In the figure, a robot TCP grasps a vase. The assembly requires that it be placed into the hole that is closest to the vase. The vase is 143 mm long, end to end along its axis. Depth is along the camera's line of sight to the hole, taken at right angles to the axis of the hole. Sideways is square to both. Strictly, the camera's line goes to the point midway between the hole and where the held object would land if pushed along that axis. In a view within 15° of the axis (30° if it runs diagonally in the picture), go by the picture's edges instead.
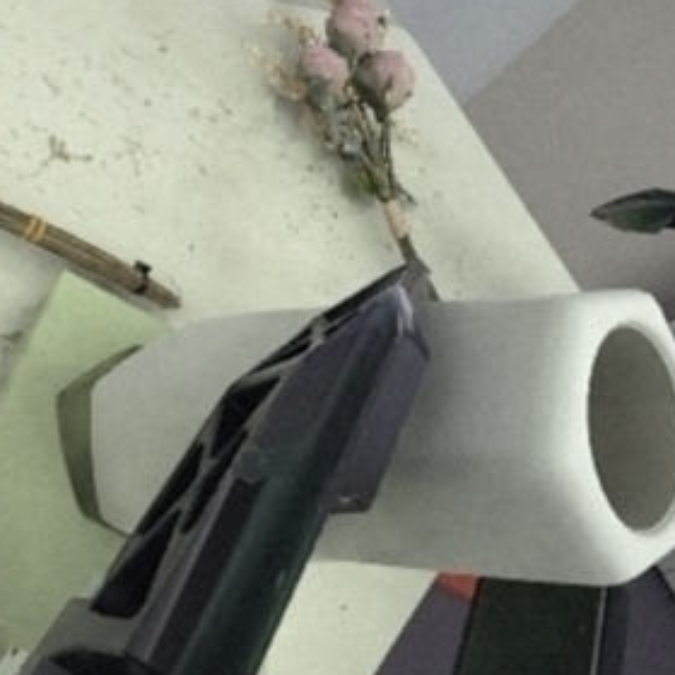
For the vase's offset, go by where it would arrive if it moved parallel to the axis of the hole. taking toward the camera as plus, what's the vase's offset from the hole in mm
+3.0 mm
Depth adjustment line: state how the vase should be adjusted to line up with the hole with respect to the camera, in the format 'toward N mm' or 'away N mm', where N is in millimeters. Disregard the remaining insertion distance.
away 3.0 mm
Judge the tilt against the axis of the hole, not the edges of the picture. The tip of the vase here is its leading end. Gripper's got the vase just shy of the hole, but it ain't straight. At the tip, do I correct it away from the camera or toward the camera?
Toward
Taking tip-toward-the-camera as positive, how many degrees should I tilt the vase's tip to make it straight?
17 degrees
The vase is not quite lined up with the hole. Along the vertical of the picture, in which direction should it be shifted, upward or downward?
Upward
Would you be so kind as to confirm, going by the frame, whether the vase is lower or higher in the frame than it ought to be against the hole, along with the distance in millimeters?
Lower, 6.0 mm
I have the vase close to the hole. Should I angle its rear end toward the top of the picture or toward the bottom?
Top
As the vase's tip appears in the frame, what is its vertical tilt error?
Tip tilted up
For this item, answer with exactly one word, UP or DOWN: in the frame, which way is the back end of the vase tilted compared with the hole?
DOWN
